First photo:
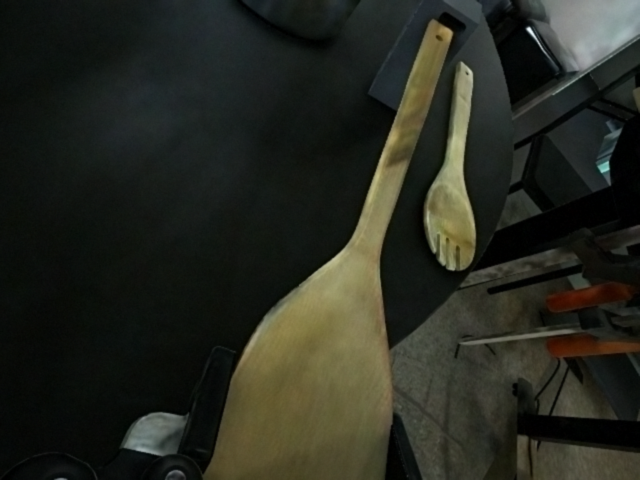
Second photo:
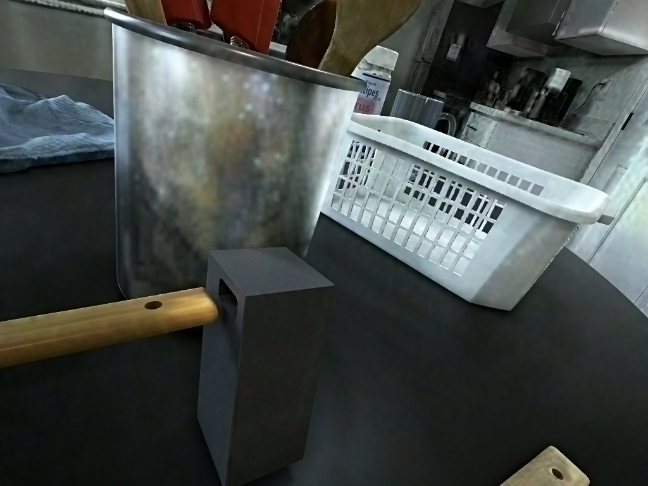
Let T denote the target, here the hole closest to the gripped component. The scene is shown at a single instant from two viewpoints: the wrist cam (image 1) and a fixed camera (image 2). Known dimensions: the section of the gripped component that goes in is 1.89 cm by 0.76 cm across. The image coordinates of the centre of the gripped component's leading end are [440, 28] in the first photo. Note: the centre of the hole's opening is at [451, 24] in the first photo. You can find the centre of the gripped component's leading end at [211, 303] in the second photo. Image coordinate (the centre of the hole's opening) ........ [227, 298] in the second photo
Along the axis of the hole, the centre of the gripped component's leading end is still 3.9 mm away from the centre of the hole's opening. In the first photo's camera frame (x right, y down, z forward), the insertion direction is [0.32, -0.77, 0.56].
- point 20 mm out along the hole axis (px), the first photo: [448, 36]
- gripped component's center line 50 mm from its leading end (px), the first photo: [427, 66]
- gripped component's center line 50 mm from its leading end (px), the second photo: [47, 333]
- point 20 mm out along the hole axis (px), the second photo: [169, 305]
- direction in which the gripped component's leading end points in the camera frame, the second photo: [0.84, -0.10, 0.54]
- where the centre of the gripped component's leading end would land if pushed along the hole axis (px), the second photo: [222, 301]
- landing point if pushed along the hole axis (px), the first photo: [441, 26]
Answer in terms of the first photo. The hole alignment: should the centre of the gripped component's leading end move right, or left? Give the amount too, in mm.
right, 6.5 mm
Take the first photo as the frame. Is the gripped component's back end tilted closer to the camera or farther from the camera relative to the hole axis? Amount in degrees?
farther, 4 degrees
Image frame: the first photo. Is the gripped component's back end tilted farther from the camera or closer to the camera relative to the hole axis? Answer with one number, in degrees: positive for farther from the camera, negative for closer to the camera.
4
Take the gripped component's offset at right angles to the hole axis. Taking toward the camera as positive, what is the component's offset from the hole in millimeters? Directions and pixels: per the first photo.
-1.9 mm
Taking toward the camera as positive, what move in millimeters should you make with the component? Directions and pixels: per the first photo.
1.9 mm
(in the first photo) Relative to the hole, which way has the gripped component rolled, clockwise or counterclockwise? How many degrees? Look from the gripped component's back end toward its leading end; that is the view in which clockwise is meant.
counterclockwise, 1 degree
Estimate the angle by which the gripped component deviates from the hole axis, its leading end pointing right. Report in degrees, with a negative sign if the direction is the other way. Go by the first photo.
1
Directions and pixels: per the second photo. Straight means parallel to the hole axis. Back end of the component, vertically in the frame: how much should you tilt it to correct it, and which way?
3°, up
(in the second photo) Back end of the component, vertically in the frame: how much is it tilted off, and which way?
3°, down
